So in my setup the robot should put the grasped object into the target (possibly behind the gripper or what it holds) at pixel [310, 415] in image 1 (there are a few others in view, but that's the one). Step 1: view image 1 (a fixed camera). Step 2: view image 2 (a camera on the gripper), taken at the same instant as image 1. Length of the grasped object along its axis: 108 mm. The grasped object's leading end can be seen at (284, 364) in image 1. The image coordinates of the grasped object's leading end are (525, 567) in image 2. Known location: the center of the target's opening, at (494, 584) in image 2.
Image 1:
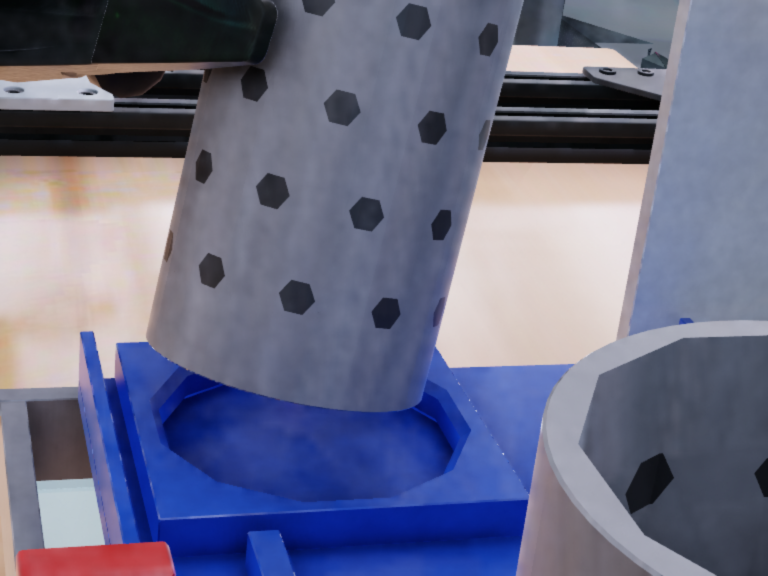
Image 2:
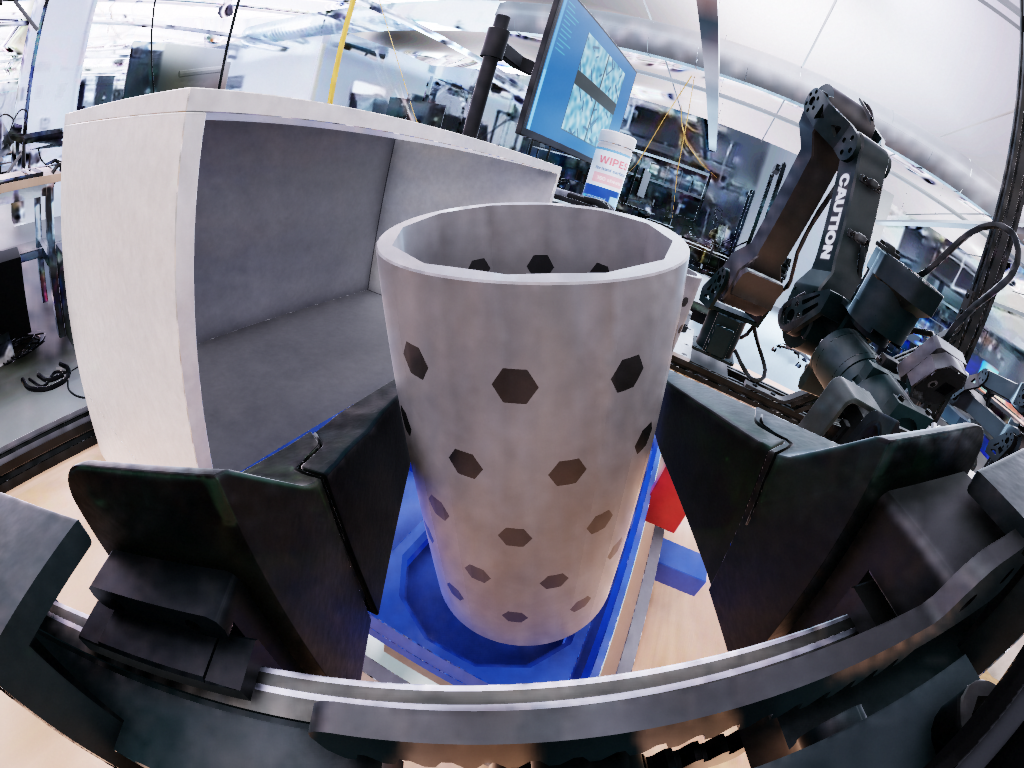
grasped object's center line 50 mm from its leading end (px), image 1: (341, 127)
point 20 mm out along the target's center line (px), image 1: (319, 330)
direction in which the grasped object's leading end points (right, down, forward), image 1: [-0.24, 0.96, 0.18]
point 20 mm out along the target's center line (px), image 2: (508, 549)
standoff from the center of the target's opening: 13.5 mm
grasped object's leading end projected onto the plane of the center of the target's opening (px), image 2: (514, 589)
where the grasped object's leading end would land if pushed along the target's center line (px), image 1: (279, 421)
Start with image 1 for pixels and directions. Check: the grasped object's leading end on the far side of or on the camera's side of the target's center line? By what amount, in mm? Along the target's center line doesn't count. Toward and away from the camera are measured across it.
camera's side, 3.8 mm
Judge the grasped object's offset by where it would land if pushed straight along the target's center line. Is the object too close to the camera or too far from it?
Too close
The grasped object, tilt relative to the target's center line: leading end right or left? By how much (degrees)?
left, 8 degrees
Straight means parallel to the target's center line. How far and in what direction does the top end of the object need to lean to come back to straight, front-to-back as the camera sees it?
14° toward the camera
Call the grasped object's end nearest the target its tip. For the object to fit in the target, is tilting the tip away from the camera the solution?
Yes
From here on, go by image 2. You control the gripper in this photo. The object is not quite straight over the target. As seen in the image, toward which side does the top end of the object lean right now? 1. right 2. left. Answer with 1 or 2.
2
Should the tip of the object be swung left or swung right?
It should be swung left.
